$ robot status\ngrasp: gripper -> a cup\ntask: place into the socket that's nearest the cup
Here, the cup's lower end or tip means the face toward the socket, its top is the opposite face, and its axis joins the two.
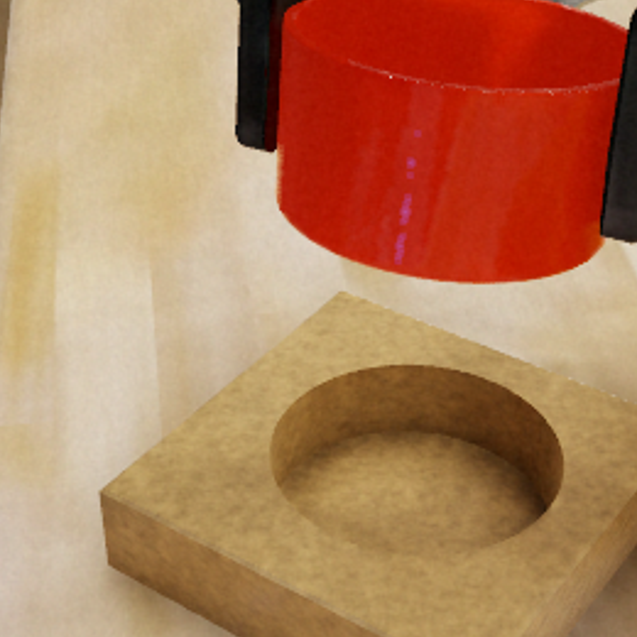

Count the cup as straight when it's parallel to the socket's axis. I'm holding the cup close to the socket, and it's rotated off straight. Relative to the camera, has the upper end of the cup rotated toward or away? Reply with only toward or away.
away

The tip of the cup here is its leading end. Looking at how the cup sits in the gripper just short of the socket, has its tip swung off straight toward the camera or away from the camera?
Its tip has swung 9.0° toward the camera.

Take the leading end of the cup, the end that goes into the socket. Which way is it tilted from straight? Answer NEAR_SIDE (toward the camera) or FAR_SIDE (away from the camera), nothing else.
NEAR_SIDE

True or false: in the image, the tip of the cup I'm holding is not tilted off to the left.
False

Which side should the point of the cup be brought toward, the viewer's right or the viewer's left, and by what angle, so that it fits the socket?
The viewer's right, 4.0°

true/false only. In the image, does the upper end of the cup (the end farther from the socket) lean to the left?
false

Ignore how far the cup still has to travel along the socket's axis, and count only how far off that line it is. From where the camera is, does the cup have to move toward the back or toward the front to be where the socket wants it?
back

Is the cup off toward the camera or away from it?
toward

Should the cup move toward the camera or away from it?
away

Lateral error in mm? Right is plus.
1 mm
